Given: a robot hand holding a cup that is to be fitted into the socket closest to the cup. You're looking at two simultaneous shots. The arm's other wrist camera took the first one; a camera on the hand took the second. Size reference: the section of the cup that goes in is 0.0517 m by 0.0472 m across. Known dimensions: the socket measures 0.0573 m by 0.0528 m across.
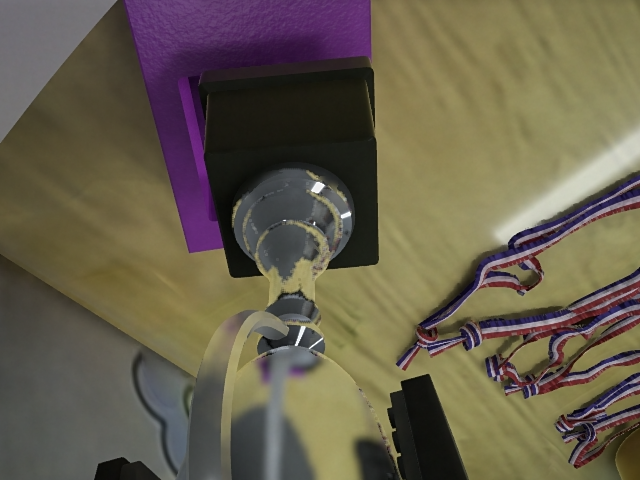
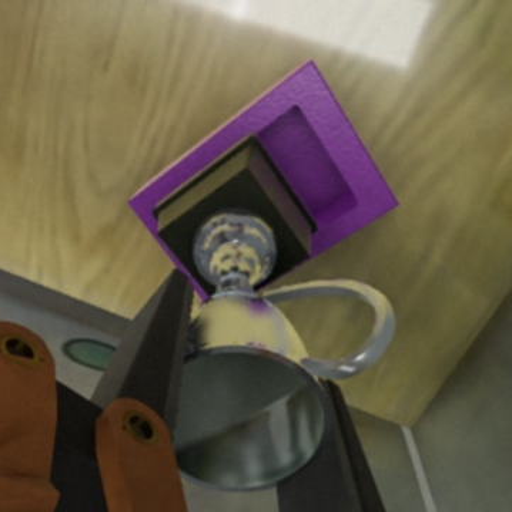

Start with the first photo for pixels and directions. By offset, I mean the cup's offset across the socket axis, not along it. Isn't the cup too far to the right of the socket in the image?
Yes

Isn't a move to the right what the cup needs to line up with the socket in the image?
No

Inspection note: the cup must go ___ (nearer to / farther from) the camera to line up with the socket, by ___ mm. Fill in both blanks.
Farther from, 14.2 mm

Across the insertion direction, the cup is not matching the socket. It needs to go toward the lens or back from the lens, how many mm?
Back from the lens, 14.2 mm.

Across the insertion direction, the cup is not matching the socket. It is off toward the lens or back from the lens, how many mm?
Toward the lens, 14.2 mm.

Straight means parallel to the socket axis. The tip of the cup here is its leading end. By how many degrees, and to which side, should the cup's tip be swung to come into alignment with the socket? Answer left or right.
5 degrees, left

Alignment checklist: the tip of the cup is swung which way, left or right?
right

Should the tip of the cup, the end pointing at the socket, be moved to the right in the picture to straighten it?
No
